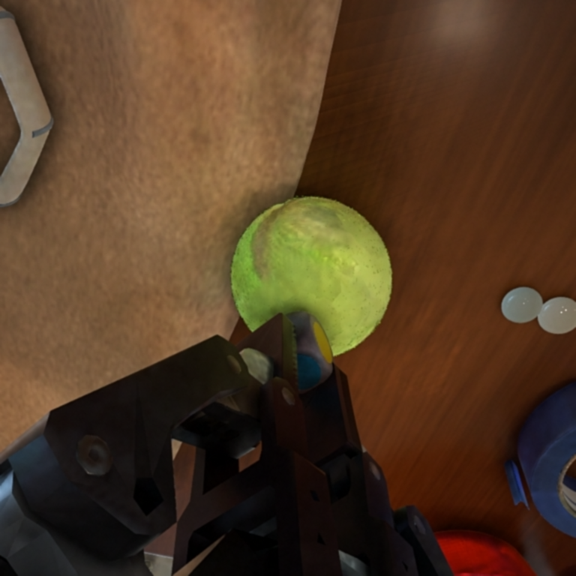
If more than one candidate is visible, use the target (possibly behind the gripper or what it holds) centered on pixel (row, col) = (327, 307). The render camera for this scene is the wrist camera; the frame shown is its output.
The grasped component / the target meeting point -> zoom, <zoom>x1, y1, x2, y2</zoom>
<zoom>250, 290, 360, 400</zoom>
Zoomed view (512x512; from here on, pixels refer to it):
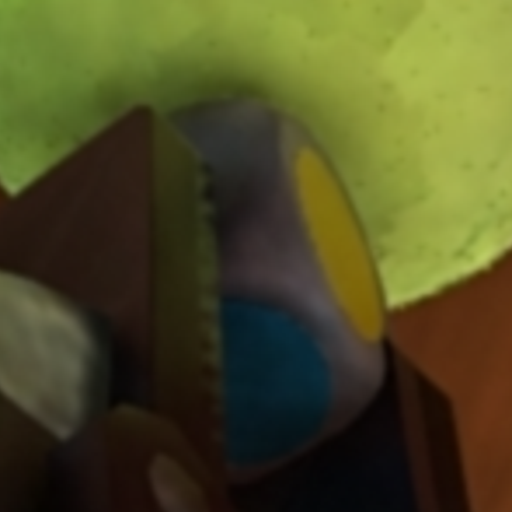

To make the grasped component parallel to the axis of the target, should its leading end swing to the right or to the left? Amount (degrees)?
right, 1 deg

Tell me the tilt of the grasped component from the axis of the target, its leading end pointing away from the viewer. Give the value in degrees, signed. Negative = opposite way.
1

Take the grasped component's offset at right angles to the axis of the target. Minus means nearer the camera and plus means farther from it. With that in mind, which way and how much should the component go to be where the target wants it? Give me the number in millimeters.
-2.1 mm

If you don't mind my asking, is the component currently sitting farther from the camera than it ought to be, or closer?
farther

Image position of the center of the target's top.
(266, 176)

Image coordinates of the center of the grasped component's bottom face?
(224, 204)

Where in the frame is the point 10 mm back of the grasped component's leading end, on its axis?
(219, 289)

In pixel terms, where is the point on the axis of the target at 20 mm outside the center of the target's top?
(256, 356)

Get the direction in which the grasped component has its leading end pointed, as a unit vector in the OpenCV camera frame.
[0.05, -0.54, 0.84]

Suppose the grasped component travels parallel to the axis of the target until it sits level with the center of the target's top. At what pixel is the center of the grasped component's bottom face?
(225, 195)

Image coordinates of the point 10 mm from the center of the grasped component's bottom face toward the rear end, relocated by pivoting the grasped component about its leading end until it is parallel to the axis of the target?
(217, 291)

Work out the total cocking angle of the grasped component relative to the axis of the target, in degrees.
1 deg
